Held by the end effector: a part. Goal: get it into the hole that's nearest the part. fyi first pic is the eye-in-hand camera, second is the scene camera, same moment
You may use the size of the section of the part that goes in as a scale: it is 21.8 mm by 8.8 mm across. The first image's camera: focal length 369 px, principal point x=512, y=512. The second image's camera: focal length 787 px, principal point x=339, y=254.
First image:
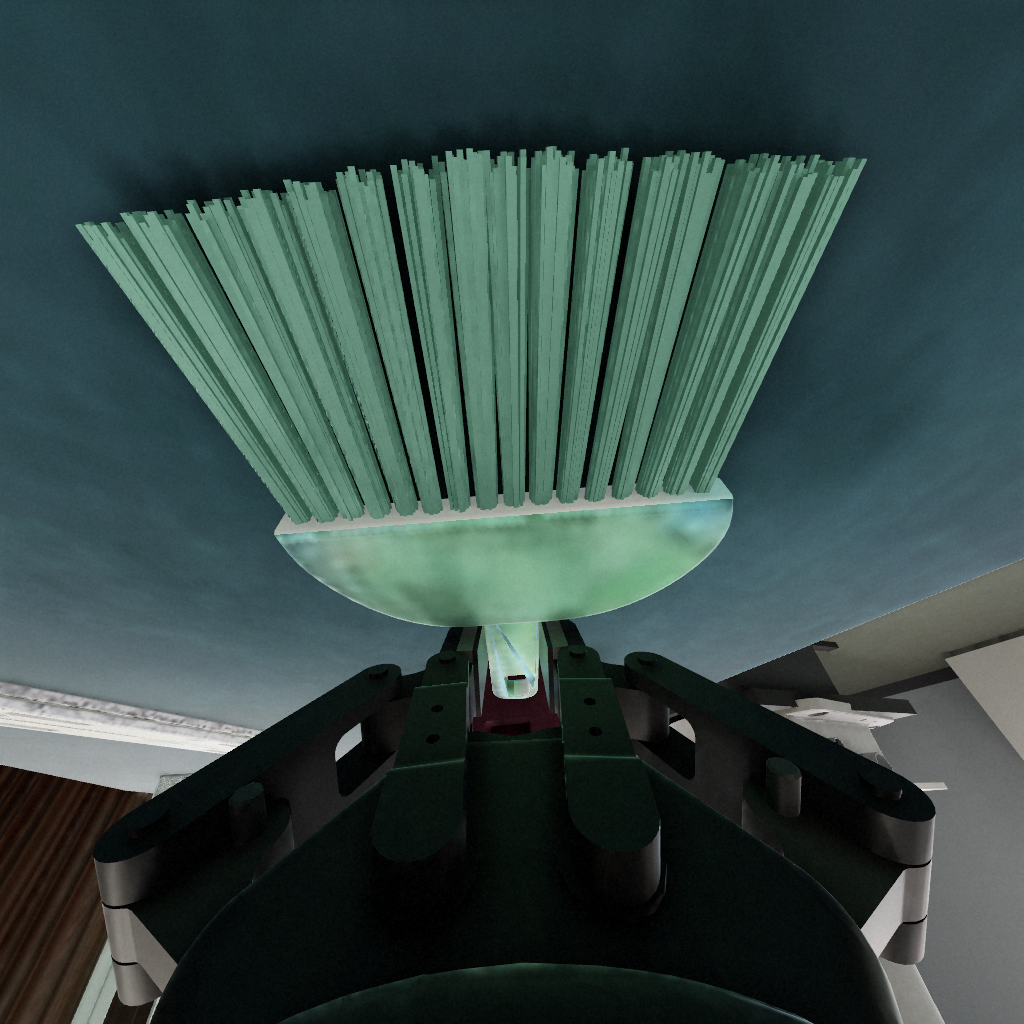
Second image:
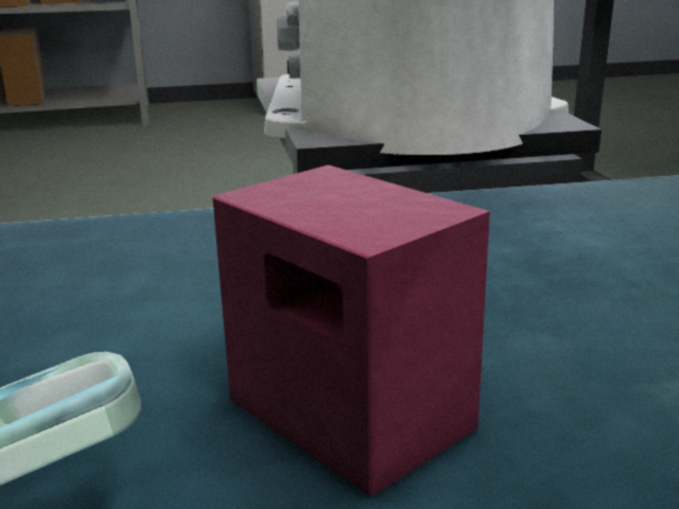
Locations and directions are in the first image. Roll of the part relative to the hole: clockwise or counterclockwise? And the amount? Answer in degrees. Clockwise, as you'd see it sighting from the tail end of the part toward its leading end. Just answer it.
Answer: 1° counterclockwise
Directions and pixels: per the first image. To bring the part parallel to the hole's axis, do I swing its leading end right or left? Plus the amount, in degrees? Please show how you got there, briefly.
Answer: Leading end at x=516, y=690
50 mm back along its center line: x=513, y=640
If it were straight, that would be at x=490, y=657
The difference has a component of 22.4 px right
At about 2.39 px/mm, that's 22.4 / 2.39 = 9.4 mm
Its tail end leans asin(9.4 / 50) = 11° that way, so its leading end points left
Final answer: 11° right
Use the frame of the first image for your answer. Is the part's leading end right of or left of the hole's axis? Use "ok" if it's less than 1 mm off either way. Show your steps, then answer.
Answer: Leading end at x=516, y=690, hole at x=507, y=732
Gap along the axis ≈ 35.5 mm
Pushed straight in, it lands at x=528, y=707
Its miss has a component of 22.0 px right
Scale that way ≈ 1.73 px/mm
Offset = 22.0 / 1.73 = 12.7 mm
Final answer: right
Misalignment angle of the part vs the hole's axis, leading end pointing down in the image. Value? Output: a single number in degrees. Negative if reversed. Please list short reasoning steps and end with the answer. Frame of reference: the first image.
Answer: Leading end at x=516, y=690
50 mm back along its center line: x=513, y=640
If it were straight, that would be at x=490, y=657
The difference has a component of 16.7 px up in the image
At about 2.46 px/mm, that's 16.7 / 2.46 = 6.8 mm
Its tail end leans asin(6.8 / 50) = 8° that way, so its leading end points down in the image
Final answer: 8
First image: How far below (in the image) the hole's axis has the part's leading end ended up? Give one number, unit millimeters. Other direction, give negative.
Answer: -12.3
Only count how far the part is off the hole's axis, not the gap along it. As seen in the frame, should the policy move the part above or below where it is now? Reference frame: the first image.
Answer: Below
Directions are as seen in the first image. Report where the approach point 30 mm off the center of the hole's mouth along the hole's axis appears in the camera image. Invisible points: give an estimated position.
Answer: x=493, y=721
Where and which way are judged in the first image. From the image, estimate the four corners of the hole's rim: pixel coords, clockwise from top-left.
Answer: x=484, y=721, x=529, y=716, x=531, y=745, x=484, y=749
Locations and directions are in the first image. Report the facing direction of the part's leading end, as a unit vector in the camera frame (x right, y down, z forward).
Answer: [0.03, 0.74, 0.67]
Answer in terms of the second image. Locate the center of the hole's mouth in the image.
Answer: x=301, y=295
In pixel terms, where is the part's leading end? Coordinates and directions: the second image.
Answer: x=133, y=378
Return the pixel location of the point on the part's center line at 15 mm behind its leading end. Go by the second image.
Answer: x=62, y=407
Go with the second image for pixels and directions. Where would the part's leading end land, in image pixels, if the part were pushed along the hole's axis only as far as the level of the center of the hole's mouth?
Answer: x=268, y=323
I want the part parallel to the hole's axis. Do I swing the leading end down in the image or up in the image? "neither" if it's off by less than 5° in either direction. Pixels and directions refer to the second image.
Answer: neither
